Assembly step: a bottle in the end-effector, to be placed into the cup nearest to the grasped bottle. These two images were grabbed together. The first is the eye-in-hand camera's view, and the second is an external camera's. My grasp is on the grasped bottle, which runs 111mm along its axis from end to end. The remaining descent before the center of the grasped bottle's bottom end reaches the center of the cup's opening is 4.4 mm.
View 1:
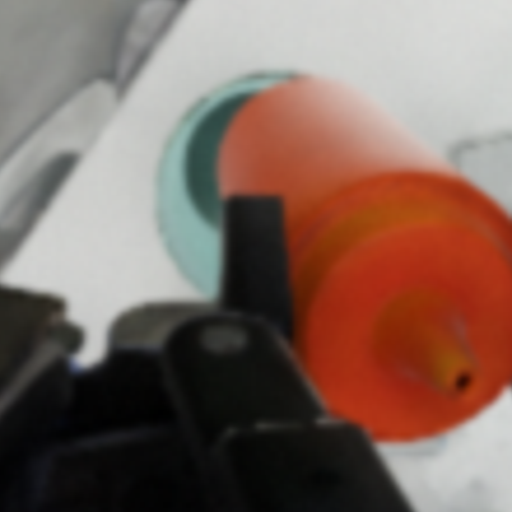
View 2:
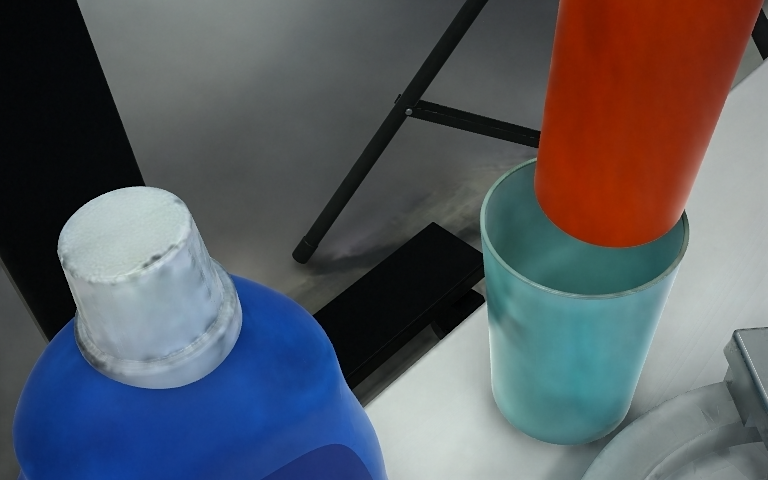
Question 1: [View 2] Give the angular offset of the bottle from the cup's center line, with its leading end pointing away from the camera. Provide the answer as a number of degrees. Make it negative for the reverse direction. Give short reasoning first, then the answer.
If it were straight, the bottle would be seen about 47° from end-on
It's seen about 41° from end-on
Its back end leans 47 - 41 = 6° nearer to the camera, so its leading end points further from the camera
=> +6
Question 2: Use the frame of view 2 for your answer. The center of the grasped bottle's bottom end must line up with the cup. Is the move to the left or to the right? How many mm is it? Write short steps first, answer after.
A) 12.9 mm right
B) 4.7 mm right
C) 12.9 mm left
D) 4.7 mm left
Leading end at (608, 189), cup at (582, 219)
Gap along the axis ≈ 4.4 mm
Pushed straight in, it lands at (606, 203)
Its miss has a component of 21.0 px to the right
Scale that way ≈ 4.45 px/mm
Offset = 21.0 / 4.45 = 4.7 mm
=> D
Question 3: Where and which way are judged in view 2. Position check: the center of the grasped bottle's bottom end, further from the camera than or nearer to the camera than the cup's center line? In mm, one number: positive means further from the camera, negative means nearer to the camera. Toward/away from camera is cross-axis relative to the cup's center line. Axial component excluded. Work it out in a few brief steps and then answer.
Leading end at (608, 189), cup at (582, 219)
Gap along the axis ≈ 4.4 mm
Pushed straight in, it lands at (606, 203)
Its miss has a component of 18.9 px further from the camera
Scale that way ≈ 3.02 px/mm
Offset = 18.9 / 3.02 = 6.3 mm
=> +6.3
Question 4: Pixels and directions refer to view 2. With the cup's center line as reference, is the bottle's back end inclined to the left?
no
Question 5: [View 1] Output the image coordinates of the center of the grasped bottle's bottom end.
(309, 167)
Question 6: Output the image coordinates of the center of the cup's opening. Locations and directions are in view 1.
(280, 197)
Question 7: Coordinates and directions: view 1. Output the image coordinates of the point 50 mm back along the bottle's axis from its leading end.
(357, 240)
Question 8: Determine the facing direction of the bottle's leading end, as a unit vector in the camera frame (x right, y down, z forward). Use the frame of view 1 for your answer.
[-0.02, -0.16, 0.99]
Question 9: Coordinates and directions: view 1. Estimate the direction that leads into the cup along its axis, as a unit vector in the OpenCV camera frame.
[0.04, -0.03, 1.00]
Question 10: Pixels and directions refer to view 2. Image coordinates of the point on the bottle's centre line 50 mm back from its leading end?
(653, 16)
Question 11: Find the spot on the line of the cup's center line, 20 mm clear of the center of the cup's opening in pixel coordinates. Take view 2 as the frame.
(591, 152)
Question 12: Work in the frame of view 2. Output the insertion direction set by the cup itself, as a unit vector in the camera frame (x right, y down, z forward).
[0.07, 0.69, 0.72]
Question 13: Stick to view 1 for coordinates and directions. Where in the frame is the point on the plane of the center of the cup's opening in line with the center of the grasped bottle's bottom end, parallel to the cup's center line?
(307, 165)
